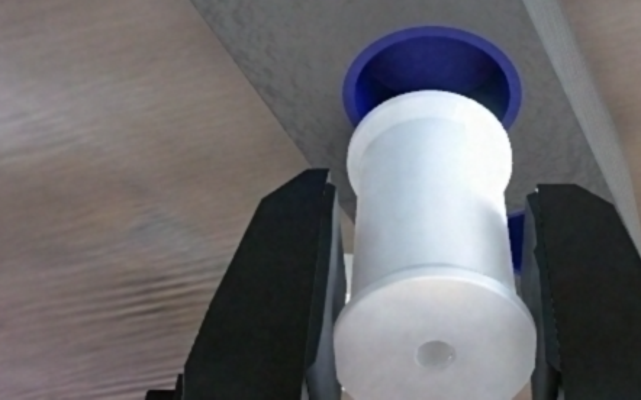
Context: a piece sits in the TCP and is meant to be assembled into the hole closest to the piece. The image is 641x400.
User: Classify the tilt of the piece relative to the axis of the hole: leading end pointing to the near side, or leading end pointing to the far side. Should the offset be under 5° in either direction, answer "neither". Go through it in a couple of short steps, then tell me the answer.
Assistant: Leading end at (429, 159)
30 mm back along its center line: (432, 267)
If it were straight, that would be at (429, 288)
The difference has a component of 19.0 px to the near side
At about 3.97 px/mm, that's 19.0 / 3.97 = 4.8 mm
Its tail end leans asin(4.8 / 30) = 9° that way, so its leading end points to the far side
Final answer: Far side
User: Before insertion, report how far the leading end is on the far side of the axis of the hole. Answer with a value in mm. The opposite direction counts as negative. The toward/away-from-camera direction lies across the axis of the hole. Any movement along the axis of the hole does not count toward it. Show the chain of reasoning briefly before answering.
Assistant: Leading end at (429, 159), hole at (432, 97)
Gap along the axis ≈ 17.9 mm
Pushed straight in, it lands at (429, 95)
Its miss has a component of 2.1 px to the near side
Scale that way ≈ 3.83 px/mm
Offset = 2.1 / 3.83 = 0.5 mm
Final answer: -0.5
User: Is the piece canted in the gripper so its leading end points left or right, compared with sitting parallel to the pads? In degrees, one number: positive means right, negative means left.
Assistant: -1
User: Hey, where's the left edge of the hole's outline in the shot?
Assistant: (354, 97)
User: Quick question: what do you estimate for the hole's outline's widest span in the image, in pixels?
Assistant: 156
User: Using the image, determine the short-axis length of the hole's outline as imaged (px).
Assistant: 117
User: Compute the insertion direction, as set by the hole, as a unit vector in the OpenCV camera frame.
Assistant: [-0.02, -0.66, 0.75]
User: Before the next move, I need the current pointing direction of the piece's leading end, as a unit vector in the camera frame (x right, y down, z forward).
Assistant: [-0.04, -0.54, 0.84]
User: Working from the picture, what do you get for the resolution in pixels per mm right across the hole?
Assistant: 5.1
